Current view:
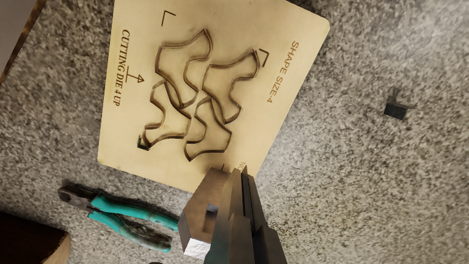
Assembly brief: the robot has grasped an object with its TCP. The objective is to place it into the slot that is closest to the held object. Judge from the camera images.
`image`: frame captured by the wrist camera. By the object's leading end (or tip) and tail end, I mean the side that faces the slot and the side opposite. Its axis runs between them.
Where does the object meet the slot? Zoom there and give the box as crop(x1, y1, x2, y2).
crop(140, 144, 260, 264)
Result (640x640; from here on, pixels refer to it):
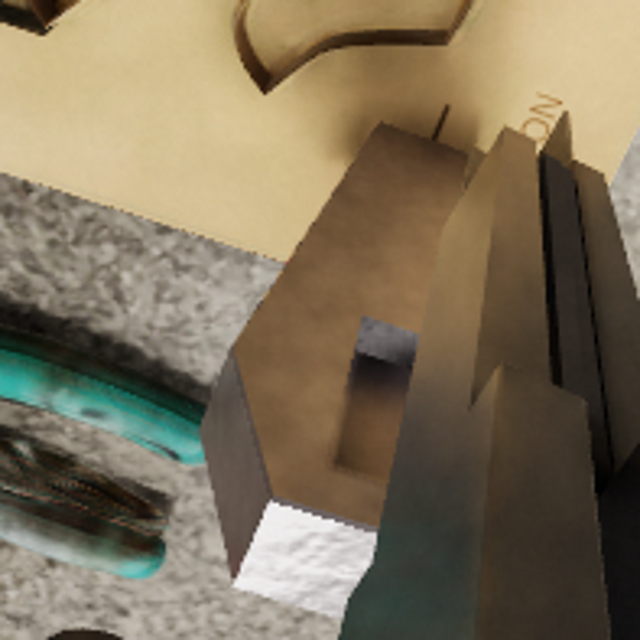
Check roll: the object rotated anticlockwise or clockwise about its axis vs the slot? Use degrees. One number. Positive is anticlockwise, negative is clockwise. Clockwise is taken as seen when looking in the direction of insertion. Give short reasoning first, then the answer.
Across its leading end, its midline runs from (462, 186) to (526, 221)
Matched to the slot, that would run from (462, 187) to (526, 219)
So it's rolled about 6° clockwise
=> -6
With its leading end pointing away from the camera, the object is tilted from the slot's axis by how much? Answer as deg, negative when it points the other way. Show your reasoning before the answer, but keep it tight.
If it were straight, the object would be seen about 55° from end-on
It's seen about 68° from end-on
Its tail end leans 68 - 55 = 13° further from the camera, so its leading end points nearer to the camera
=> -13
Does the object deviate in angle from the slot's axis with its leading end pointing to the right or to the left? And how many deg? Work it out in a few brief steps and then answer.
Leading end at (494, 203)
10 mm back along its center line: (532, 138)
If it were straight, that would be at (523, 141)
The difference has a component of 7.0 px to the right
At about 8.02 px/mm, that's 7.0 / 8.02 = 0.9 mm
Its tail end leans asin(0.9 / 10) = 5° that way, so its leading end points to the left
=> left, 5°
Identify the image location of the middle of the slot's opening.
(383, 395)
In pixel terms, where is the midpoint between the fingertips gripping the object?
(522, 206)
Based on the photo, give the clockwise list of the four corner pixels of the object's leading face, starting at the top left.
(469, 150), (527, 182), (524, 268), (453, 230)
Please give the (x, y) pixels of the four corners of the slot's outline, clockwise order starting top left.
(362, 315), (429, 337), (408, 491), (327, 465)
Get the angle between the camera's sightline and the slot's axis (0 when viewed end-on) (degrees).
44°
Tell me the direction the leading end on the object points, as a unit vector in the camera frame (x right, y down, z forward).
[-0.49, 0.86, 0.15]
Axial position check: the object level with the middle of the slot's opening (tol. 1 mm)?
no
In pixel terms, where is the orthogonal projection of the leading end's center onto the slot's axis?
(476, 193)
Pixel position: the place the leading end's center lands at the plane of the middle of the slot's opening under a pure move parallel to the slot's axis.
(399, 405)
